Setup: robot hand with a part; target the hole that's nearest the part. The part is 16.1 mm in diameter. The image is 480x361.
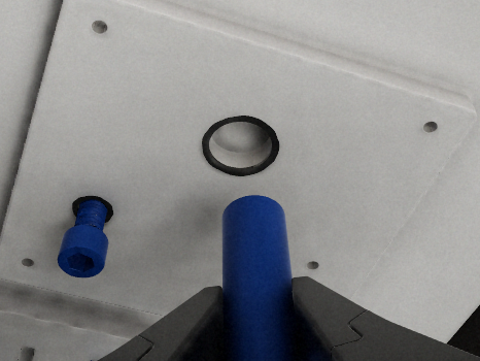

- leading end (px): (253, 217)
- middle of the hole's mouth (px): (240, 146)
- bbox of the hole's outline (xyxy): [208, 121, 271, 169]
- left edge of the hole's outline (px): (208, 146)
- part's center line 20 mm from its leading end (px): (257, 278)
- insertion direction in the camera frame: [0.00, -0.56, 0.83]
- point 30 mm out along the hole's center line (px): (240, 229)
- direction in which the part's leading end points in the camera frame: [-0.03, -0.53, 0.85]
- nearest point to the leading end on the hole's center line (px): (240, 198)
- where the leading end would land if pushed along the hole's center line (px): (252, 164)
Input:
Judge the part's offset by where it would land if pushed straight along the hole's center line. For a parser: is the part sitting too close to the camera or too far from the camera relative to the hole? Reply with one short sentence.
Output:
It is too far from the camera.
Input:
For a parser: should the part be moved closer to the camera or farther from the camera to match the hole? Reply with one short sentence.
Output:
It should be moved closer to the camera.
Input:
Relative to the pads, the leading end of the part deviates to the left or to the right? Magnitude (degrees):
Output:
0 degrees
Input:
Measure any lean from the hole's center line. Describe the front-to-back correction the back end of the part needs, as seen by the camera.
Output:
Leaning away from the camera
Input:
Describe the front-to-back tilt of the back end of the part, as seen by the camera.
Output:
Leaning toward the camera
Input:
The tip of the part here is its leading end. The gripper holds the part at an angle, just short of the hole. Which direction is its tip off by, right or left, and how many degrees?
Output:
Left, 2 degrees
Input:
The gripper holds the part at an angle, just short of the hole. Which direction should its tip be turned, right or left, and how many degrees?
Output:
Right, 2 degrees
